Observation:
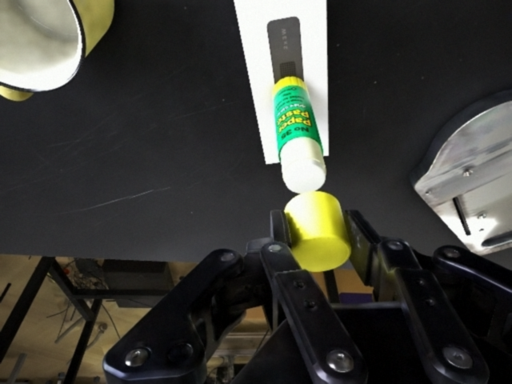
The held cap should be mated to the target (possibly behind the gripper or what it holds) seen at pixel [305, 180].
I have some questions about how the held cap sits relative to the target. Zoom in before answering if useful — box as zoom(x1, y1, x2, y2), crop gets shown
zoom(240, 160, 380, 300)
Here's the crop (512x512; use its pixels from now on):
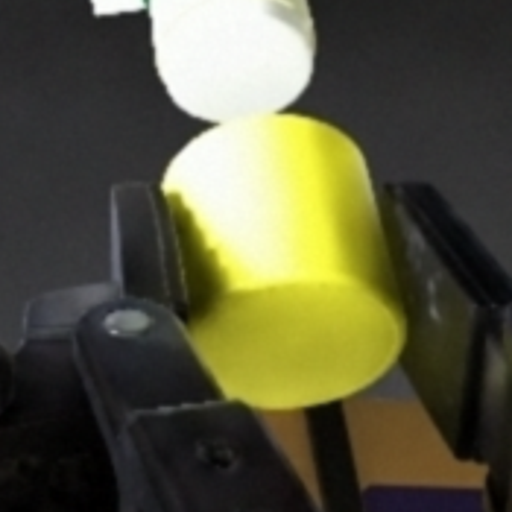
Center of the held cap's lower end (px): (263, 187)
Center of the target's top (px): (239, 73)
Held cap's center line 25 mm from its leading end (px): (288, 324)
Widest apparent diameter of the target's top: 151 px
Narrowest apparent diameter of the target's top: 107 px
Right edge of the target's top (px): (314, 59)
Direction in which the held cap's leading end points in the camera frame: [0.00, -0.69, 0.73]
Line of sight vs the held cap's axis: 48°
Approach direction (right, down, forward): [-0.01, -0.70, 0.71]
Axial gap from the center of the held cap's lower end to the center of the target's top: 0.0270 m
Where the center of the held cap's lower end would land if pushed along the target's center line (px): (241, 65)
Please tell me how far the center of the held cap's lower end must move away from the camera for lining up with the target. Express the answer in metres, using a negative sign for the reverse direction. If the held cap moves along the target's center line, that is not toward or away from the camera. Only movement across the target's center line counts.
+0.0016
